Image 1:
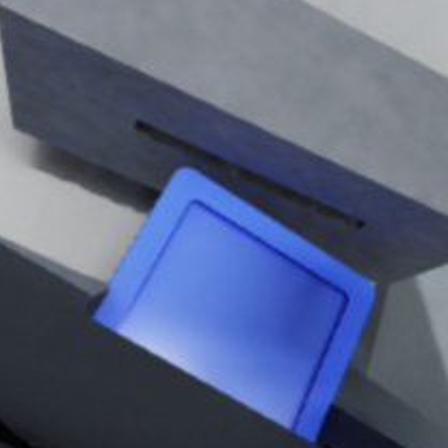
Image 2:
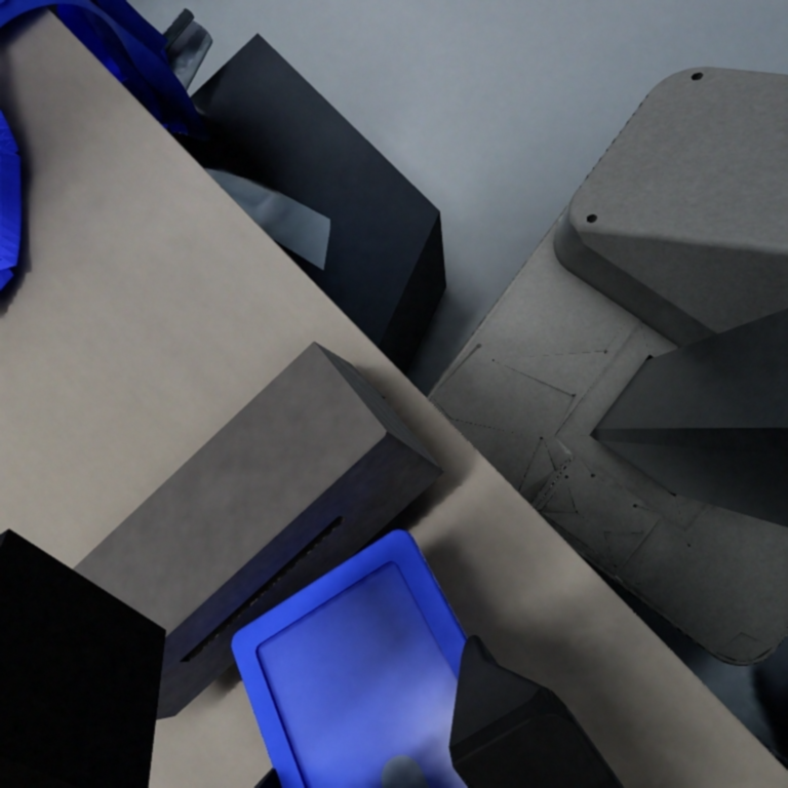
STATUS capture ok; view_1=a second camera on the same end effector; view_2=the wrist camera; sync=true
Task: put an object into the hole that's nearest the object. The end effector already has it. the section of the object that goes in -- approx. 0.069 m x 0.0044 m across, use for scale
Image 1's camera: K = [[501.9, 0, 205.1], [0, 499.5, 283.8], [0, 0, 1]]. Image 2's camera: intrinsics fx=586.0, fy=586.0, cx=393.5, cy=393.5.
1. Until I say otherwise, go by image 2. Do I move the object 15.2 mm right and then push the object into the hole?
No. That move goes the wrong way. Swing the object's tail end 7.2° right and 5.8° to the near side, pivoting on its leading end. Move the object 15.2 mm left. Then slide it straight in.
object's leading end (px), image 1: [281, 228]
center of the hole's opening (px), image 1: [253, 178]
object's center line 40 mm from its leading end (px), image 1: [221, 349]
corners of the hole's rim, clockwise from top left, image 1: [136, 119], [367, 223], [356, 229], [133, 130]
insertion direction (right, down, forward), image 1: [0.30, -0.90, 0.31]
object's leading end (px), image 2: [316, 581]
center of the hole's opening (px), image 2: [262, 590]
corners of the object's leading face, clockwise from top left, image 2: [229, 635], [399, 525], [404, 526], [237, 634]
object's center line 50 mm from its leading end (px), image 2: [387, 744]
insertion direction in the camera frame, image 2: [-0.56, -0.66, 0.50]
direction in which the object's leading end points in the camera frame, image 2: [-0.46, -0.77, 0.45]
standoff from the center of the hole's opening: 7.4 mm
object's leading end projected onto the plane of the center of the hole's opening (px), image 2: [304, 563]
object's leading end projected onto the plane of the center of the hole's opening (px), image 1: [287, 206]
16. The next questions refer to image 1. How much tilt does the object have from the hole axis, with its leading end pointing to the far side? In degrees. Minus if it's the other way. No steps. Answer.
+0.2
